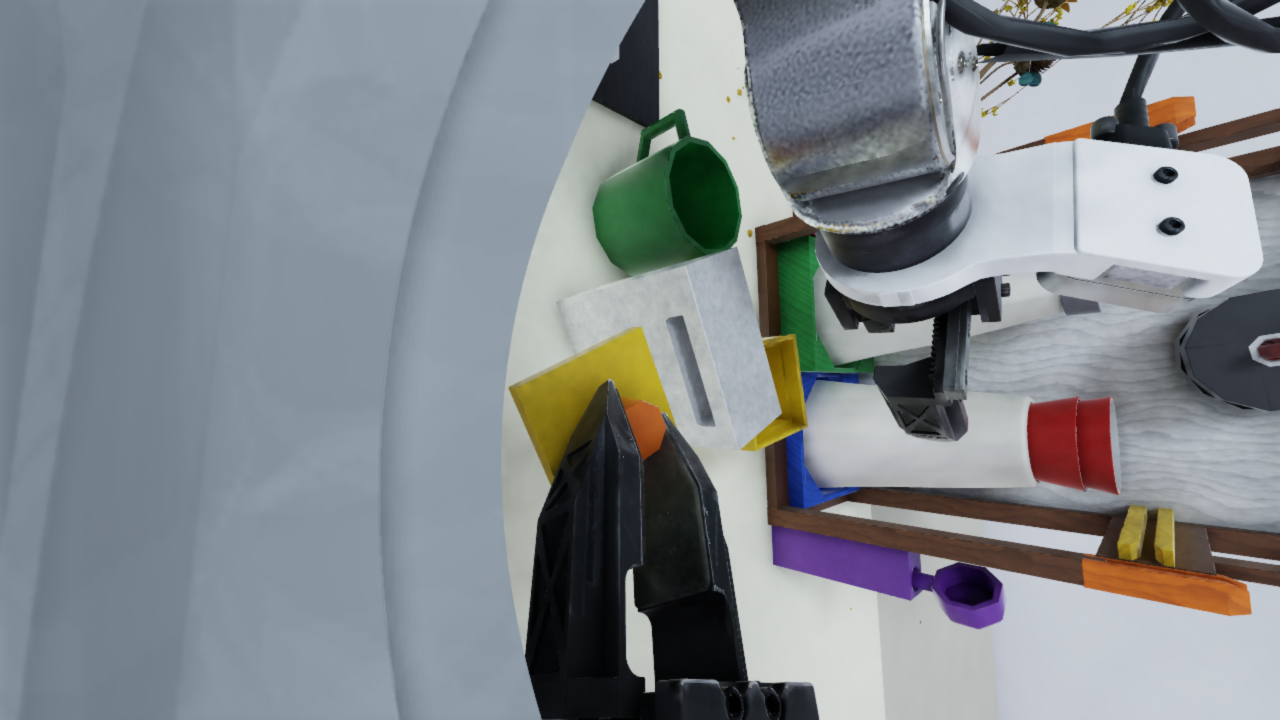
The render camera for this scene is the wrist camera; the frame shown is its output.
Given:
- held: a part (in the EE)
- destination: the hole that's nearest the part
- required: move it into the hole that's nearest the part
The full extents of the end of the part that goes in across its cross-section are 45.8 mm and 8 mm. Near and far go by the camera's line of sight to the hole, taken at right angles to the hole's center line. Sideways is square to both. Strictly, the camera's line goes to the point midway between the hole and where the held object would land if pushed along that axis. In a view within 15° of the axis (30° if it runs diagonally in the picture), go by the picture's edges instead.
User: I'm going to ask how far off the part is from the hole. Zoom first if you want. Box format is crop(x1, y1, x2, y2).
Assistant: crop(470, 170, 840, 540)
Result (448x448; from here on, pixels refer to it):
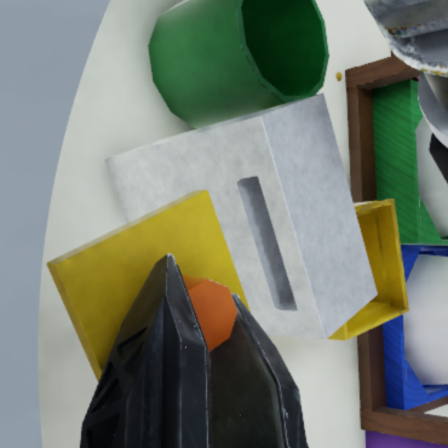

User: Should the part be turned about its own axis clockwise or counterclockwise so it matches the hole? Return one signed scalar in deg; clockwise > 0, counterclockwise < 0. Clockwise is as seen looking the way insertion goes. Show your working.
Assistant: Across its leading end, its midline runs from (199, 189) to (252, 336)
Matched to the hole, that would run from (198, 189) to (253, 337)
So it's rolled about 1° clockwise
=> -1

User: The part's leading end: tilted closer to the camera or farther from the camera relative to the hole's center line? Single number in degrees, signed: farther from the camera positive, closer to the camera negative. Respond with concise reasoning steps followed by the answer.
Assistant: If it were straight, the part would be seen about 49° from end-on
It's seen about 60° from end-on
Its tail end leans 60 - 49 = 11° farther from the camera, so its leading end points closer to the camera
=> -11

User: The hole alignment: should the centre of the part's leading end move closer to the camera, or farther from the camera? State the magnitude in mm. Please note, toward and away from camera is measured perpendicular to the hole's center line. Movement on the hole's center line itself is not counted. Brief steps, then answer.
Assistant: Leading end at (226, 265), hole at (267, 245)
Gap along the axis ≈ 32.4 mm
Pushed straight in, it lands at (292, 225)
Its miss has a component of 32.4 px closer to the camera
Scale that way ≈ 2.27 px/mm
Offset = 32.4 / 2.27 = 14.3 mm
=> 14.3 mm farther

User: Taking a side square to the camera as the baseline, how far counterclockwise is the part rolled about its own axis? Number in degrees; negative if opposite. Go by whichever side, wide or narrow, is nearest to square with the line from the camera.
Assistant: -21
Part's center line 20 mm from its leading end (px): (170, 298)
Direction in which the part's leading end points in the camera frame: [0.76, -0.41, 0.50]
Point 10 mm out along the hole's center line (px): (248, 257)
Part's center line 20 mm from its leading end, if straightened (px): (177, 295)
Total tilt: 11°
